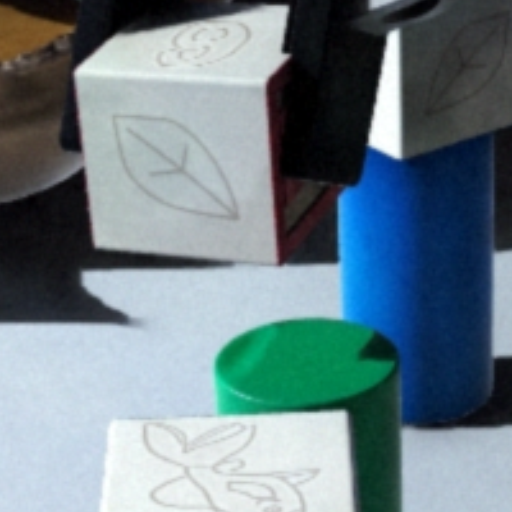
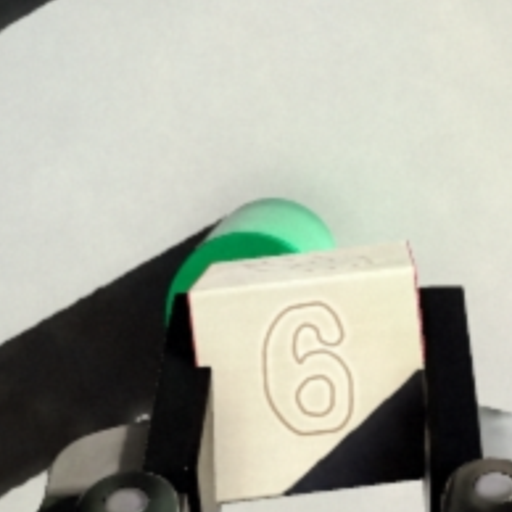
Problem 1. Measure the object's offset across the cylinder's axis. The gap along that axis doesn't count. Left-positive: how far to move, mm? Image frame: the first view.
-12 mm
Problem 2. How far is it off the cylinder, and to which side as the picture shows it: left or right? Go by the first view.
12 mm to the left
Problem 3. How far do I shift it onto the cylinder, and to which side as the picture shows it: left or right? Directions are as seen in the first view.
12 mm to the right
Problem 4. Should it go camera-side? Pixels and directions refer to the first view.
Yes.
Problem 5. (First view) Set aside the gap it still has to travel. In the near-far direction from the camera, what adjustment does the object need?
Move it nearer the camera.
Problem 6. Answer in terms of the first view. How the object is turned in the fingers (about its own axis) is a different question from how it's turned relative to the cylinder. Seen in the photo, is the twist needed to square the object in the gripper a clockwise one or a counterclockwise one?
It's a clockwise twist.
